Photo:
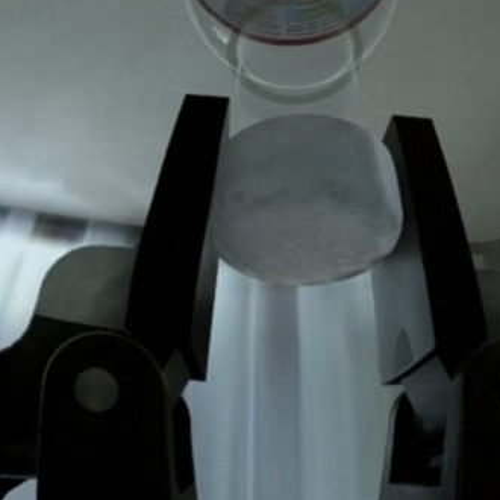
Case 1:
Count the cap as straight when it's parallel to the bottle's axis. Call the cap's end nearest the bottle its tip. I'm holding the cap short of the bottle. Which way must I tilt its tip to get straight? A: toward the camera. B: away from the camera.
A
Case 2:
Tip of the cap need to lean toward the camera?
Yes
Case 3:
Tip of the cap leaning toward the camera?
No
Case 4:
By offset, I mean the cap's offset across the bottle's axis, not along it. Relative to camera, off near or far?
Far
